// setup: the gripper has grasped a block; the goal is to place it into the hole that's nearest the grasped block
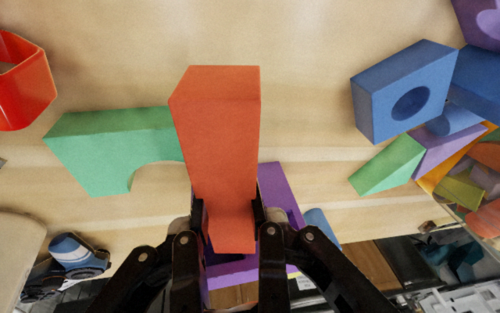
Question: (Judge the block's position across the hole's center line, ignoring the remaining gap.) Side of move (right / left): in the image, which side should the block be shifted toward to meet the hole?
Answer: Left
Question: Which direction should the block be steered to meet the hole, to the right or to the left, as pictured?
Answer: It should be steered to the left.
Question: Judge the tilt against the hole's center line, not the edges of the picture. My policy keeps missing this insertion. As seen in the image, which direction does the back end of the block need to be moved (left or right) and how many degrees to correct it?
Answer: Right, 2 degrees
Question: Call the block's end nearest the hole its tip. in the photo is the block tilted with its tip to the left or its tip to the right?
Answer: right
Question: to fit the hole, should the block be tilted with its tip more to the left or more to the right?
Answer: left
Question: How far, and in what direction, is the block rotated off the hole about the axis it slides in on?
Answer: 12 degrees clockwise
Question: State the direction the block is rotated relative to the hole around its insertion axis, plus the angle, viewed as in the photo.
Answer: clockwise, 12°
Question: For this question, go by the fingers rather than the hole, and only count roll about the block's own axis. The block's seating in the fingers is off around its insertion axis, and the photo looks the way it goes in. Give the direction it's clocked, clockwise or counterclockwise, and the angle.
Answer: clockwise, 8°
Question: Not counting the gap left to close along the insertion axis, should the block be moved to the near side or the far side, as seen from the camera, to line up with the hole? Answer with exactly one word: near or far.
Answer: near
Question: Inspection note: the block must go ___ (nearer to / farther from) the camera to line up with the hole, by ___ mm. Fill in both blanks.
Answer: Nearer to, 4.2 mm
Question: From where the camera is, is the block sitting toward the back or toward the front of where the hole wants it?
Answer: back
